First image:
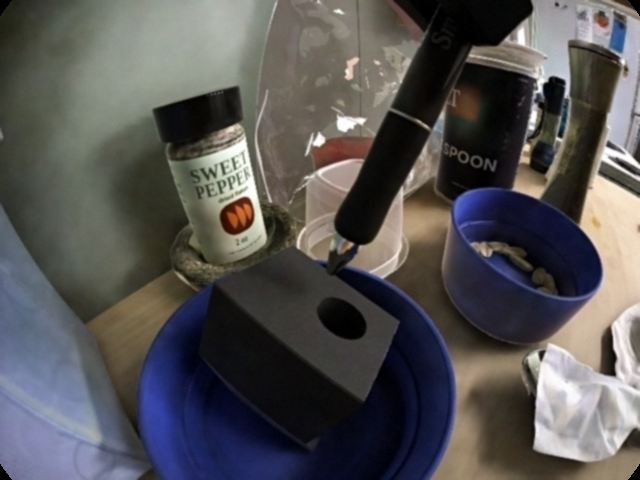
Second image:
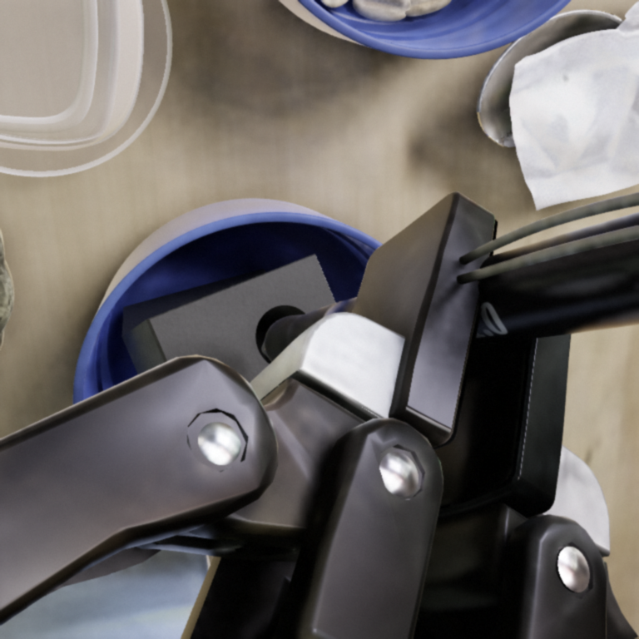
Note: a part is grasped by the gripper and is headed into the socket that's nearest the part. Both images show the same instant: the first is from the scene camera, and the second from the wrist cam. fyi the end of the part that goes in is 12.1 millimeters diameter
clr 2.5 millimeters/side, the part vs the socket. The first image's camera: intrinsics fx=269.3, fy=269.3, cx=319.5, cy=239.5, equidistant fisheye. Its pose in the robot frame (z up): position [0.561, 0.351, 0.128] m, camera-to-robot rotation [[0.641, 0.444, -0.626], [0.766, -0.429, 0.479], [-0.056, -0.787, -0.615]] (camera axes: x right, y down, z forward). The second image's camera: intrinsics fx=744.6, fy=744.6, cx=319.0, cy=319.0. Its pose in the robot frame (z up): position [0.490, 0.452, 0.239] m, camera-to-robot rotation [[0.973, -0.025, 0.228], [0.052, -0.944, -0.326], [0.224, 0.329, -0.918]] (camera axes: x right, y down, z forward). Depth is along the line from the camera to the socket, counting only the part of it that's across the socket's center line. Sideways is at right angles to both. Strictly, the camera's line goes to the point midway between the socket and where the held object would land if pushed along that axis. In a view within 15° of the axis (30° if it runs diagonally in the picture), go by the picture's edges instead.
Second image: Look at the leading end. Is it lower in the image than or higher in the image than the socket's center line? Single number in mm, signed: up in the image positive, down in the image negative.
-1.2

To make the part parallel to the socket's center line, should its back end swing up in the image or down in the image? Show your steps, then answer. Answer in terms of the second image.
Leading end at [266, 348]
50 mm back along its center line: [357, 329]
If it were straight, that would be at [359, 320]
The difference has a component of 7.8 px down in the image
At about 5.52 px/mm, that's 7.8 / 5.52 = 1.4 mm
Its back end leans asin(1.4 / 50) = 2° that way, so its leading end points up in the image
Final answer: up

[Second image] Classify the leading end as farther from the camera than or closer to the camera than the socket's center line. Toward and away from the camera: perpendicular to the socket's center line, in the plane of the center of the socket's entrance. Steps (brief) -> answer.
The second image: leading end at [266, 348], socket at [286, 337]
The first image: leading end at [330, 273], socket at [342, 317]
Let g be the gap along the axis, d the offset away from the second image's camera, and s the offset downward in the second image
s ≈ 1.2 mm
In the second image it looks -5.4 mm out along the axis: 0.38 g + 0.92 d - 0.01 s = -5.4
In the first image it looks 8.4 mm out along the axis: 0.79 g - 0.08 d - 0.61 s = 8.4
Solving: g = 10.5 mm, d = -10.2 mm
Final answer: closer

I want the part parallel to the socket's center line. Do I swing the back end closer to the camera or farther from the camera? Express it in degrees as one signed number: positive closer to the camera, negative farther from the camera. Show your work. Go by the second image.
If it were straight, the part would be seen about 21° from end-on
It's seen about 20° from end-on
Its back end leans 21 - 20 = 1° closer to the camera, so its leading end points farther from the camera
Final answer: -1
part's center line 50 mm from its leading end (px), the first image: [416, 107]
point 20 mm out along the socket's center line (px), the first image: [376, 268]
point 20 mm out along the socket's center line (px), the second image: [317, 327]
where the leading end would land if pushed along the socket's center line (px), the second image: [252, 353]
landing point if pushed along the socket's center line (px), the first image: [315, 297]

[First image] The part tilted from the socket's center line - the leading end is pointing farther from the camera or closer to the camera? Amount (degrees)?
farther, 1°

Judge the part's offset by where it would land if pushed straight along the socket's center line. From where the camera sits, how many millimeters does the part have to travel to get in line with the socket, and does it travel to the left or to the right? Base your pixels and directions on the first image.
10.2 mm, to the right
